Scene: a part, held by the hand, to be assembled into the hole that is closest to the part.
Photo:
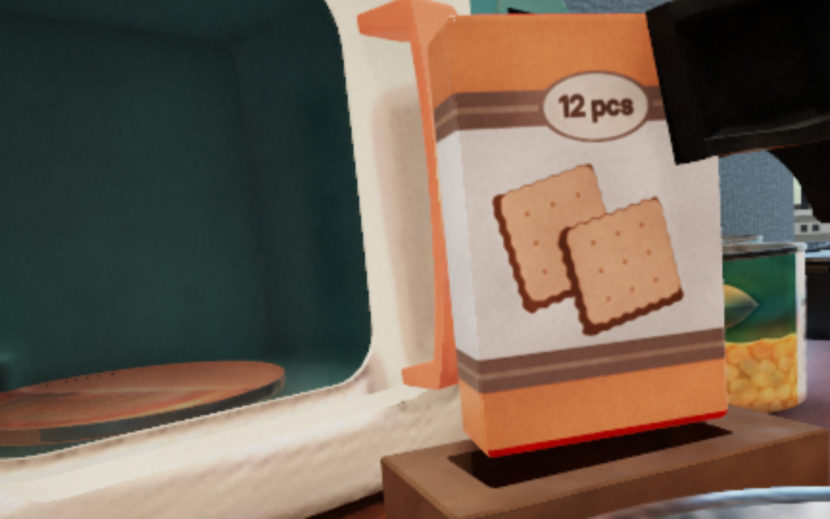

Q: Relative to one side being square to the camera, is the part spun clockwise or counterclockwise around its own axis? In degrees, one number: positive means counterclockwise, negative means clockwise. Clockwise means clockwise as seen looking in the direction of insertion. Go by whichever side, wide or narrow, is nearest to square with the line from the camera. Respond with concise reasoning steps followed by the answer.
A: Across its lower end, its midline runs from (474, 447) to (705, 408)
Square to the camera, that would run from (471, 433) to (723, 420)
So it's rolled about 23° counterclockwise
=> 23

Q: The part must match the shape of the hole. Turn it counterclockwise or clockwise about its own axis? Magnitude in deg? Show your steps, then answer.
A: Across its lower end, its midline runs from (474, 447) to (705, 408)
Matched to the hole, that would run from (481, 453) to (693, 405)
So it's rolled about 9° clockwise
=> 9° counterclockwise

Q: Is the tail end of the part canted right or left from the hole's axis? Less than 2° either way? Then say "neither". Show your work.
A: Lower end at (594, 427)
50 mm back along its center line: (577, 159)
If it were straight, that would be at (580, 159)
The difference has a component of 3.7 px left
At about 5.57 px/mm, that's 3.7 / 5.57 = 0.7 mm
Its tail end leans asin(0.7 / 50) = 1° that way, so its lower end points right
=> neither

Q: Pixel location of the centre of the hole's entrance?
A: (591, 444)

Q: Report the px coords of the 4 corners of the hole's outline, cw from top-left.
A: (443, 457), (666, 411), (737, 432), (492, 489)

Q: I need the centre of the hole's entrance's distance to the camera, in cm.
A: 14.3 cm

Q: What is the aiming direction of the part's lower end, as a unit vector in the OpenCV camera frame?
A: [0.08, 0.98, 0.16]

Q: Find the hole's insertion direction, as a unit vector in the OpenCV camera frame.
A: [0.07, 0.99, 0.15]

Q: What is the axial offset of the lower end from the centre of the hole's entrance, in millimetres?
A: 2.8

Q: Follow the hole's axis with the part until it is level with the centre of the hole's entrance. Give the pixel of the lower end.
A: (595, 441)
